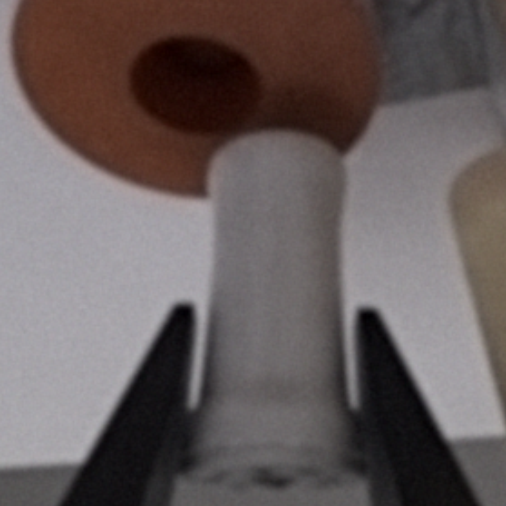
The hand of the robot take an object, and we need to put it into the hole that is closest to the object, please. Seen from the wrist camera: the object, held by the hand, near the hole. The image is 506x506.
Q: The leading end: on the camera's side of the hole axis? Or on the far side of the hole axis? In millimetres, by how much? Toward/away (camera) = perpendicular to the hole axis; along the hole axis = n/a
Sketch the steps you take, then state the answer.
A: Leading end at (278, 167), hole at (195, 88)
Gap along the axis ≈ 14.8 mm
Pushed straight in, it lands at (281, 118)
Its miss has a component of 18.2 px away from the camera
Scale that way ≈ 2.98 px/mm
Offset = 18.2 / 2.98 = 6.1 mm
So: 6.1 mm to the far side
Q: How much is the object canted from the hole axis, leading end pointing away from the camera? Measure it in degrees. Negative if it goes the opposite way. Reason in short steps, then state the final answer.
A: If it were straight, the object would be seen about 51° from end-on
It's seen about 59° from end-on
Its tail end leans 59 - 51 = 8° away from the camera, so its leading end points towards the camera
So: -8
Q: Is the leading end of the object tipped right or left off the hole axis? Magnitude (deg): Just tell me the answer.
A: 3 degrees left
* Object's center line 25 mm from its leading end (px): (276, 281)
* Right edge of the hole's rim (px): (262, 97)
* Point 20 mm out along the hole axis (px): (180, 154)
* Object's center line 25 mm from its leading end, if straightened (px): (272, 272)
